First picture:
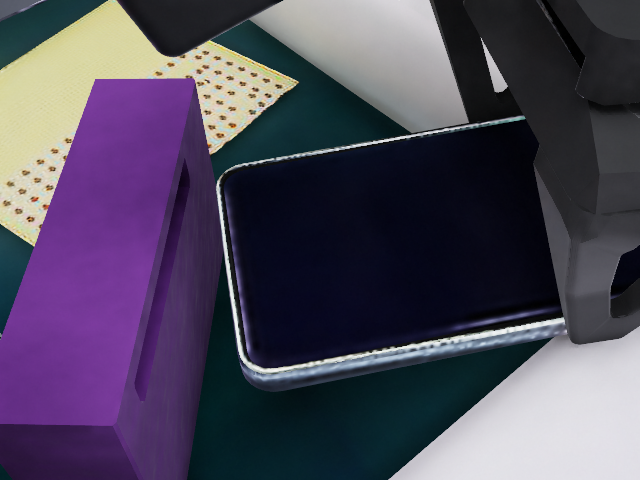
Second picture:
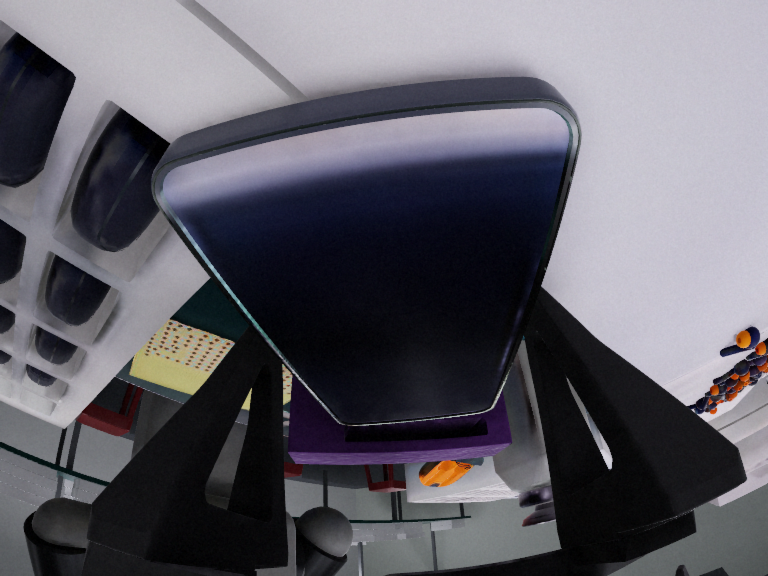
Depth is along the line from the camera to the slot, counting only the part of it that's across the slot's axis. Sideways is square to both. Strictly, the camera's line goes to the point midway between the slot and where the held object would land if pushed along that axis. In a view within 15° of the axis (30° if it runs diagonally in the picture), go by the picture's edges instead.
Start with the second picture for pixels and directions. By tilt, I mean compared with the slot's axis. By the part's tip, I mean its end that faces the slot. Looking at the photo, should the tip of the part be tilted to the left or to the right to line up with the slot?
To the left.

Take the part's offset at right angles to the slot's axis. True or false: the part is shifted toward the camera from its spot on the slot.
False

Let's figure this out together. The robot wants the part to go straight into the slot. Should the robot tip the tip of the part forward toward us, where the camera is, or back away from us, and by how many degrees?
Forward toward us, 8 degrees.

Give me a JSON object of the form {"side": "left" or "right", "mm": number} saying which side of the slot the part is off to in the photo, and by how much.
{"side": "left", "mm": 5.3}
